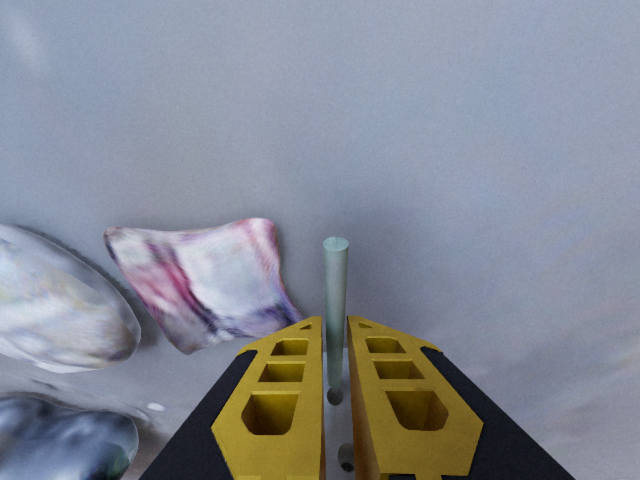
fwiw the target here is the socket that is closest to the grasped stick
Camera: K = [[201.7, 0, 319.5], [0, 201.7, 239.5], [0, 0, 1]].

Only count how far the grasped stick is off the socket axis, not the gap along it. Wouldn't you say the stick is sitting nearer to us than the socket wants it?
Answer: No

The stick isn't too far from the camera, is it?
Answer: Yes, it is.

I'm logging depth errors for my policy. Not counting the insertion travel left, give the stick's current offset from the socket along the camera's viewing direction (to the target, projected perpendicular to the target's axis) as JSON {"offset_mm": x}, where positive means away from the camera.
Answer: {"offset_mm": 3.7}

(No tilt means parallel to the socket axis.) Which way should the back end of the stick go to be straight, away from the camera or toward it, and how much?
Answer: Away from the camera, 4.0 degrees.
